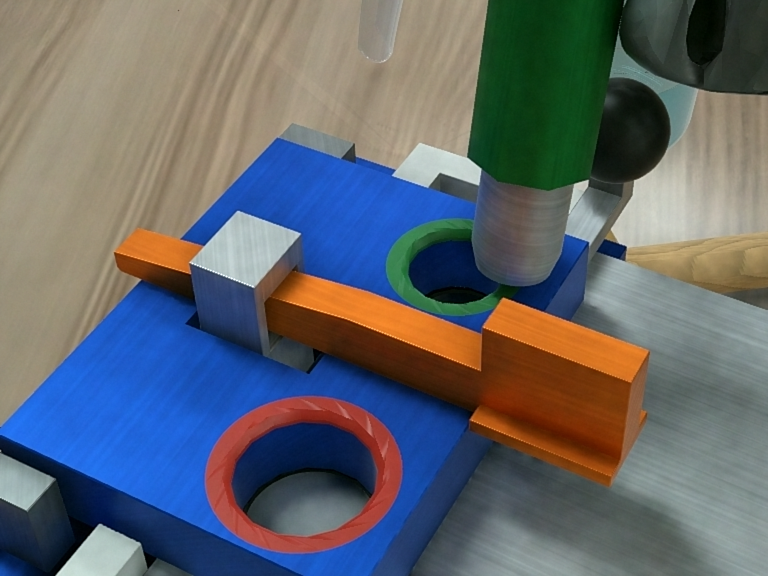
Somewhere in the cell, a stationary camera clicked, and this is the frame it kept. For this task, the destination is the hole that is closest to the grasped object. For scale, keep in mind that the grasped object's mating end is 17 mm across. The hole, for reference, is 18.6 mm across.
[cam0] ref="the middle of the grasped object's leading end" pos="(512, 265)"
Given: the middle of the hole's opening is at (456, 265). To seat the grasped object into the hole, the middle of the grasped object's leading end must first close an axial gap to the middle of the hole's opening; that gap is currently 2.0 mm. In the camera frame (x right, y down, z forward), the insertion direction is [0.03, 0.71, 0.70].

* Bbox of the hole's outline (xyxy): [404, 230, 507, 302]
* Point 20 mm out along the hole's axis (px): (456, 185)
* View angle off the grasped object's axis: 57°
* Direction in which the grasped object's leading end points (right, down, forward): [-0.08, 0.82, 0.57]
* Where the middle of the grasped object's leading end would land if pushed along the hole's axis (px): (512, 273)
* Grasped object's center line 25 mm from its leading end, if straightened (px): (517, 163)

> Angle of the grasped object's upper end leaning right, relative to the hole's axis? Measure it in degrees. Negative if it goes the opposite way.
6

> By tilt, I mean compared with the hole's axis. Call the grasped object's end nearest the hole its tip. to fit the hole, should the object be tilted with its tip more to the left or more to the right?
right

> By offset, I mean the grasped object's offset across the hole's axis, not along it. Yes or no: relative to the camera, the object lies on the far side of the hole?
No

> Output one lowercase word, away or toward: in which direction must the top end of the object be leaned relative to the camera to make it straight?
toward
